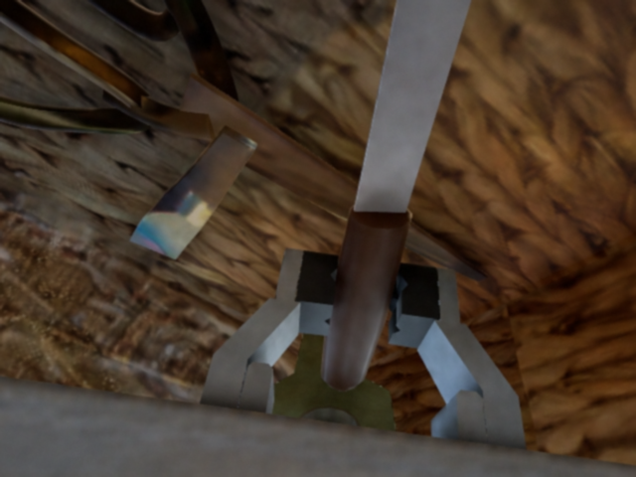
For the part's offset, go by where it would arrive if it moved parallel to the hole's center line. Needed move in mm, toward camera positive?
12.7 mm

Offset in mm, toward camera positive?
-12.7 mm

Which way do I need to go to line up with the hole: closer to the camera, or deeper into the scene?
Closer to the camera.
